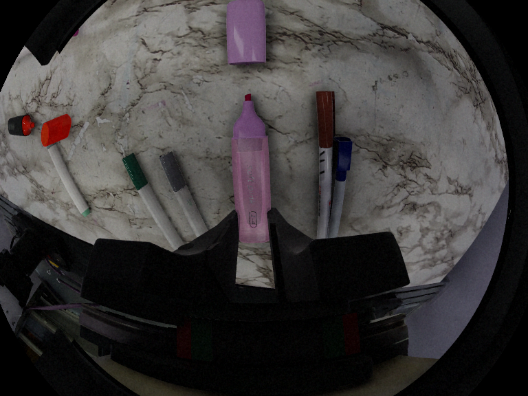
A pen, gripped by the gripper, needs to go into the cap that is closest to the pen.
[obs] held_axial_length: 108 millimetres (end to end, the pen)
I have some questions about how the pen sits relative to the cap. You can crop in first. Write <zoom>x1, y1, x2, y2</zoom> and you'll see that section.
<zoom>190, 30, 290, 130</zoom>
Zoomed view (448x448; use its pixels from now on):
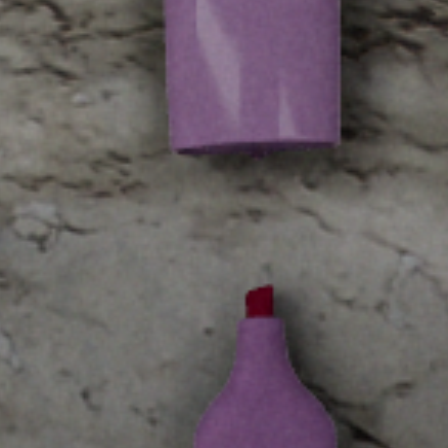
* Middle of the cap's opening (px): (256, 147)
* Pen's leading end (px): (259, 284)
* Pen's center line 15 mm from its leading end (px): (262, 379)
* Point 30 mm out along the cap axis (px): (262, 345)
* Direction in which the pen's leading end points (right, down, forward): [-0.04, -0.95, -0.30]
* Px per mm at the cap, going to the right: 7.1
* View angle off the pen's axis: 77°
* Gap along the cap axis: 21 mm
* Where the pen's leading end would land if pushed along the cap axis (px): (254, 151)
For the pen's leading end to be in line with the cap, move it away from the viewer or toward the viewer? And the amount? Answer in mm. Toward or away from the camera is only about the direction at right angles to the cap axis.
Hard to tell from this view: somewhere between 11 mm toward and 8 mm away. A closer look or another angle would help.
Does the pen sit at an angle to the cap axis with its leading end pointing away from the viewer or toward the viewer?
Away
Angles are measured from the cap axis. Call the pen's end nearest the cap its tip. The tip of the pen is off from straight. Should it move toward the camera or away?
toward
